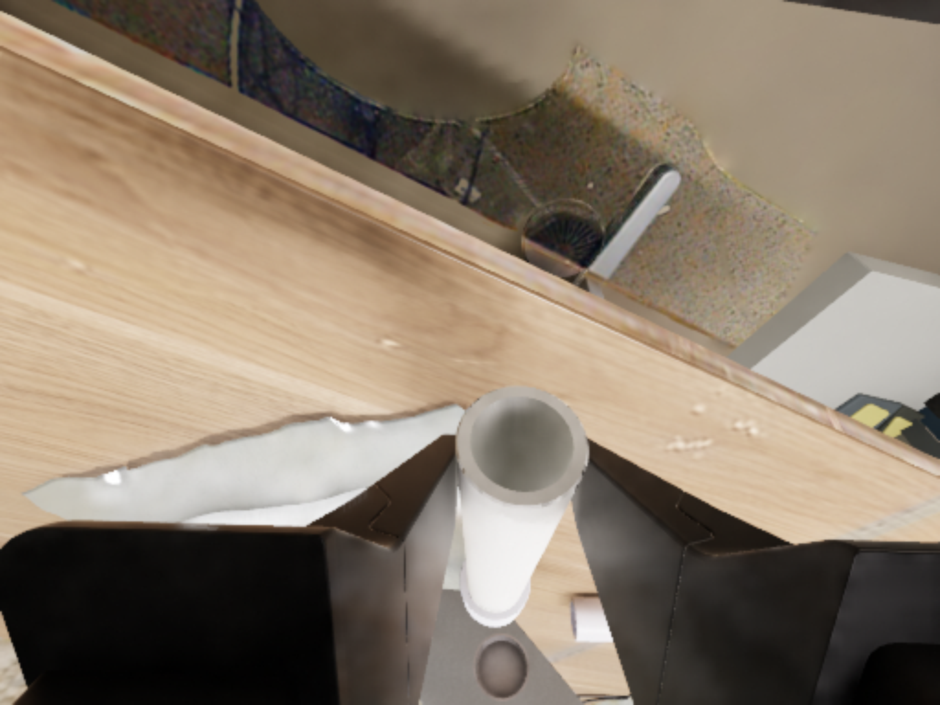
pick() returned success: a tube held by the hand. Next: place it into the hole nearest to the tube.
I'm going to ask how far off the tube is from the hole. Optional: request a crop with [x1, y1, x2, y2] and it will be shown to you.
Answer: [360, 275, 790, 705]
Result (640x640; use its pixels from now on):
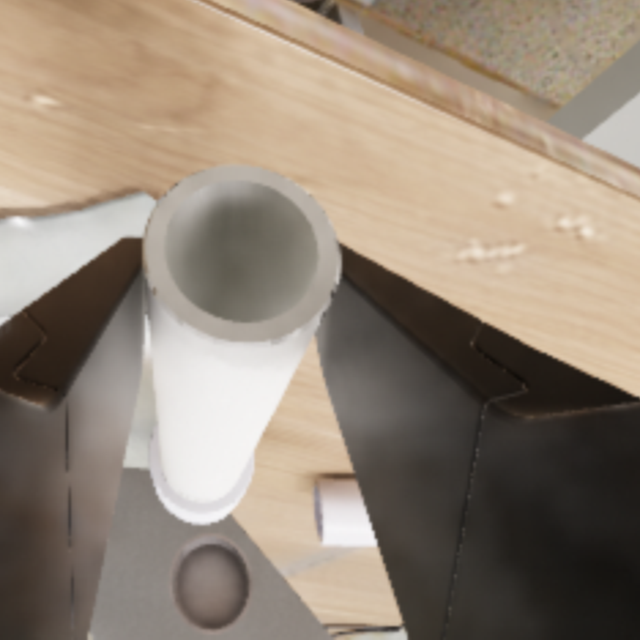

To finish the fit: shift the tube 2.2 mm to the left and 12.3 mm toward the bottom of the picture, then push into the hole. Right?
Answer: No. Swing the tube's tail end 4.9 degrees to the left and 11.3 degrees toward the top of the picture, pivoting on its leading end. Then make that move, and guide it straight in.

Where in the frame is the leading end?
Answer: [199, 468]

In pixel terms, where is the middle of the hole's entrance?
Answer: [210, 581]

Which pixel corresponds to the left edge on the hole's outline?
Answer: [171, 582]

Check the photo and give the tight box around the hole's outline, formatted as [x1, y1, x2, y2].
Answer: [171, 536, 249, 630]

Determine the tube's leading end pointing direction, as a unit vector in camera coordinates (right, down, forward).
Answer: [0.02, 0.60, 0.80]

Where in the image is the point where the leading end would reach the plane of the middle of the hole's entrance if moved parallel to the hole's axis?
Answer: [213, 548]
